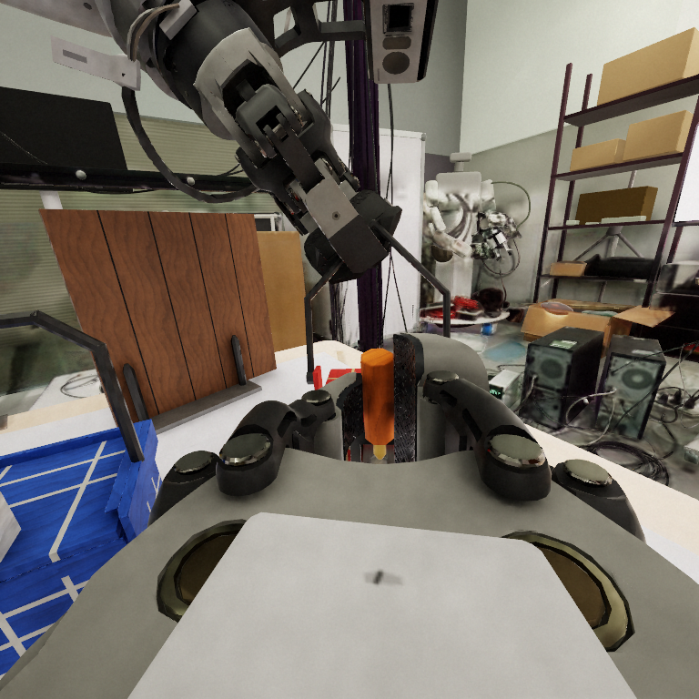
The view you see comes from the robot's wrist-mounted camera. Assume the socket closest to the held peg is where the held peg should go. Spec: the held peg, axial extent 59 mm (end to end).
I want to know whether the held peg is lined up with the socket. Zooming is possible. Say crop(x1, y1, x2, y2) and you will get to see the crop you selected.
crop(320, 400, 420, 500)
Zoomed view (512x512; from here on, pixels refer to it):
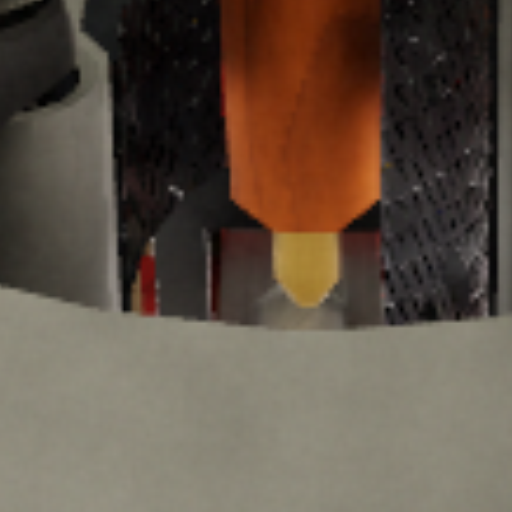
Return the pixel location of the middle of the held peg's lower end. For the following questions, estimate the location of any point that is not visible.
(307,295)
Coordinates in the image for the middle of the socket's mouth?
(300,315)
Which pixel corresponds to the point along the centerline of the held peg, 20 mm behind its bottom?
(303,144)
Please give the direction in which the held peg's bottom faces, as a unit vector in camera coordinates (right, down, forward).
[0.07, 0.85, 0.51]
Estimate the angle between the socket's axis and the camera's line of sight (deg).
50
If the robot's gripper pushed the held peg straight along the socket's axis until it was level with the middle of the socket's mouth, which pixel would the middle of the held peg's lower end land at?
(308,311)
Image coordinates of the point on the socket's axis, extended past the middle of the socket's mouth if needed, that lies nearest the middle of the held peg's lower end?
(299,298)
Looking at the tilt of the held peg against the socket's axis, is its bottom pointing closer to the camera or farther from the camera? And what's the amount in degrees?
12° farther
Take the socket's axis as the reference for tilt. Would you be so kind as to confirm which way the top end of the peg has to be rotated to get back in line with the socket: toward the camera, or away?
Away
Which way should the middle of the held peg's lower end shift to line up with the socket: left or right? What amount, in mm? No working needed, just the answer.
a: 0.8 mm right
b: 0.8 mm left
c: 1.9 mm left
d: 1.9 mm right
b
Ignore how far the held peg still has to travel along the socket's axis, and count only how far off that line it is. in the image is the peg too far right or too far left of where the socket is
too far right
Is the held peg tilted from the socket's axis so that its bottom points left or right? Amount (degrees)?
0°
